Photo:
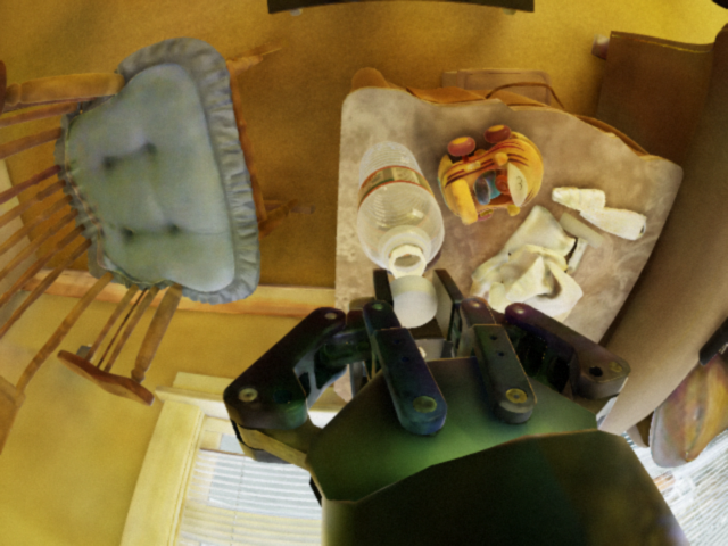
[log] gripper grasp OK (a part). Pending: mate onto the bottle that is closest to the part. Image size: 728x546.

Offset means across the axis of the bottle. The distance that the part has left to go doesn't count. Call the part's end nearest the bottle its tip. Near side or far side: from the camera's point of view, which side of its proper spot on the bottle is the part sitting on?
Near side
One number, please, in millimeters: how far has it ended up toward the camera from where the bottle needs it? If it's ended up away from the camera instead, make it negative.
+6 mm
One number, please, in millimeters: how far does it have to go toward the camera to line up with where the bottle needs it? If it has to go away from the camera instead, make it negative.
-6 mm
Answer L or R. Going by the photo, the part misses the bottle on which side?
L
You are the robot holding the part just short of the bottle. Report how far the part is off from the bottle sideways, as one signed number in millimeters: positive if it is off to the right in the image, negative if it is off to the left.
-3 mm
